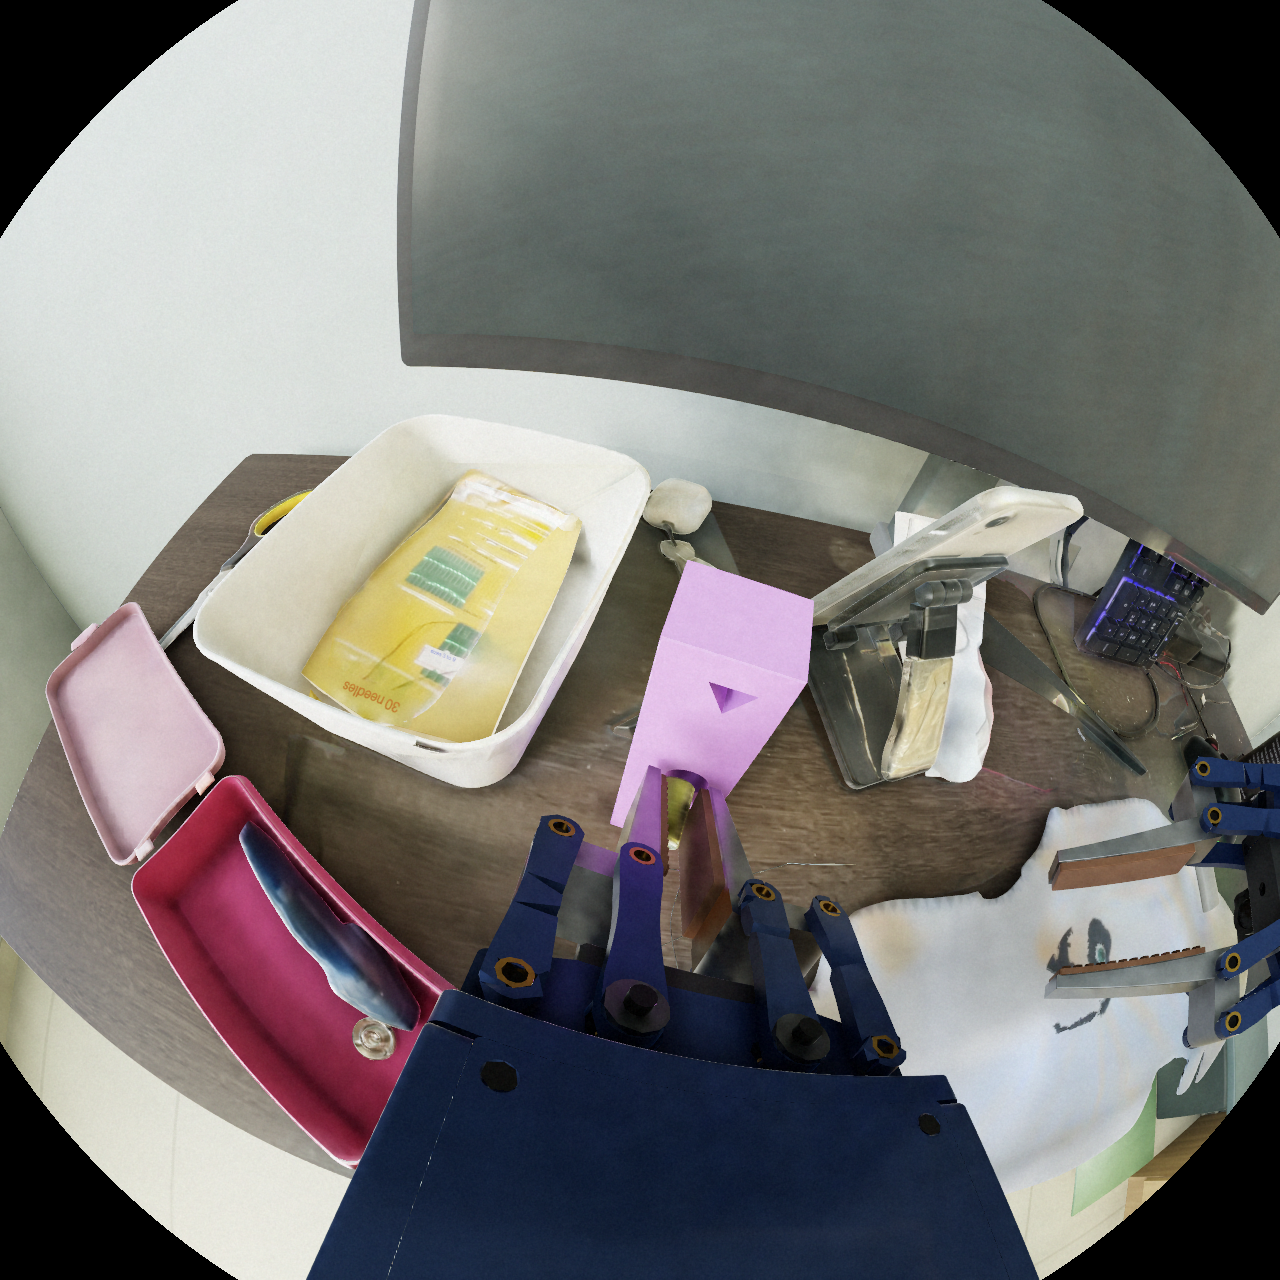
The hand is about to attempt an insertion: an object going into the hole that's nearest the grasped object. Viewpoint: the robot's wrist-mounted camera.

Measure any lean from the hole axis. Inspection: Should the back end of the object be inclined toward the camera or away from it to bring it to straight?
The back end should be inclined 7° toward the camera.

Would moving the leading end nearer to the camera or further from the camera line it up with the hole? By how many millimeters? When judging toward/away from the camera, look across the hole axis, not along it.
Further, 0.4 mm
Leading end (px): [677, 783]
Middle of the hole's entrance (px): [686, 781]
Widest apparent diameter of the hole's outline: 46 px
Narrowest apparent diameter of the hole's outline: 20 px
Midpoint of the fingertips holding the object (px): [673, 809]
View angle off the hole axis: 64 deg
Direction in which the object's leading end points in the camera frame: [0.28, -0.79, 0.55]
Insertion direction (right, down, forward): [0.28, -0.72, 0.64]
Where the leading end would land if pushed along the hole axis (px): [678, 778]
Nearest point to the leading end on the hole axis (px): [685, 785]
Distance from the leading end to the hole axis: 2.8 mm
